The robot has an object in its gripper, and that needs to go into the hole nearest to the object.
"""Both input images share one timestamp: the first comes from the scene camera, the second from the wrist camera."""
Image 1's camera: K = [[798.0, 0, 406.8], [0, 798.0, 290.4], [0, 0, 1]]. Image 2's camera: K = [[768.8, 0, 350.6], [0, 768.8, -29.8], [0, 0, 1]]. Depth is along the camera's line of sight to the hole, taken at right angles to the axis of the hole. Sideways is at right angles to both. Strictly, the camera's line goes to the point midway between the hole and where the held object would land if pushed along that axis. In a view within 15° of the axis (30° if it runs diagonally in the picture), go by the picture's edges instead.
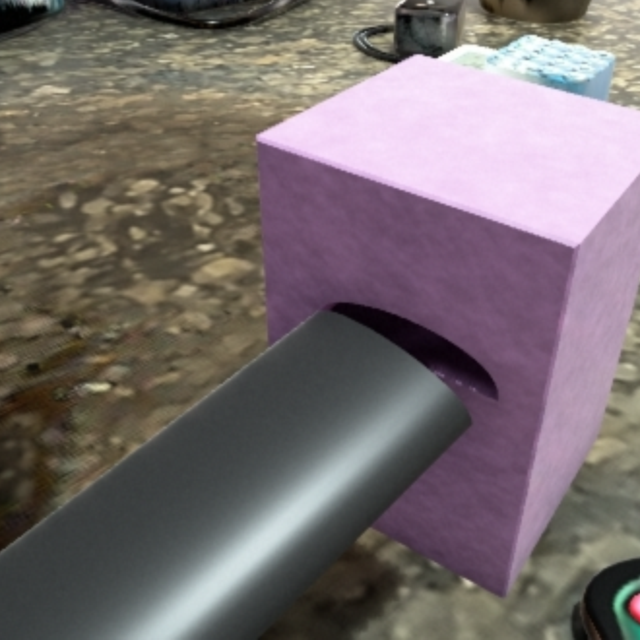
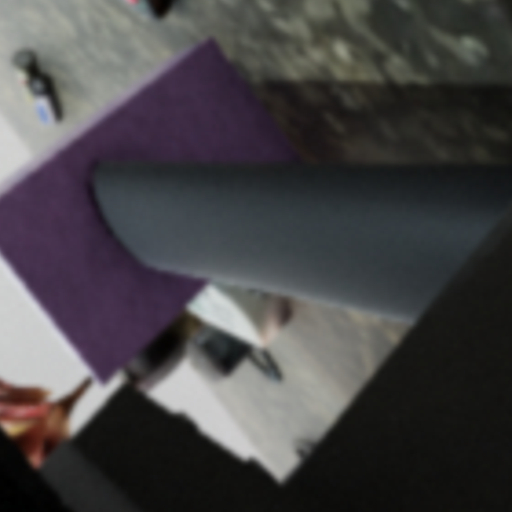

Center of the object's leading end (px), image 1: [386, 353]
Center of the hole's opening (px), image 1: [403, 339]
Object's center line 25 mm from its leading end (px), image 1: [280, 442]
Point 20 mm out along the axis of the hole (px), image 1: [339, 401]
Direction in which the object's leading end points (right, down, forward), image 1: [0.67, -0.53, 0.52]
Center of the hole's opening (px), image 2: [122, 221]
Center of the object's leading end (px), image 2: [125, 223]
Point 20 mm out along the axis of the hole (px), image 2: [138, 224]
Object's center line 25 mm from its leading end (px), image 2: [169, 230]
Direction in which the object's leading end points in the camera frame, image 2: [-0.68, 0.17, 0.72]
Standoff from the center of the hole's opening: 5.6 mm
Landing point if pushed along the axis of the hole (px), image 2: [121, 222]
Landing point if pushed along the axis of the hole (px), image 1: [403, 336]

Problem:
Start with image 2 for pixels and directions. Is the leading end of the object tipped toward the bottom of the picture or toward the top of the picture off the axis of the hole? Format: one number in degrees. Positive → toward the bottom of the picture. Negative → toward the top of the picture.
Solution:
-1.8

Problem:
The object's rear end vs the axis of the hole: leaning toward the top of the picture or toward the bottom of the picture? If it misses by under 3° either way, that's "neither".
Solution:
neither

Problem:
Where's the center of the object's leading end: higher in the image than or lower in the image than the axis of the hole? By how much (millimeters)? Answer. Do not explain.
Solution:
0.3 mm lower

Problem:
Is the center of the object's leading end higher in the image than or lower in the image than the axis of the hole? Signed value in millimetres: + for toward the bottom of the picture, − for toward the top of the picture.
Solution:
0.3

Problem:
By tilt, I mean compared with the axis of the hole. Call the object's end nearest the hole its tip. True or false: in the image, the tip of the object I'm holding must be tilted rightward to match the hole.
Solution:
True

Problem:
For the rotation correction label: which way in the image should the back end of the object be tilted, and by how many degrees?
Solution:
Left, 14.6°
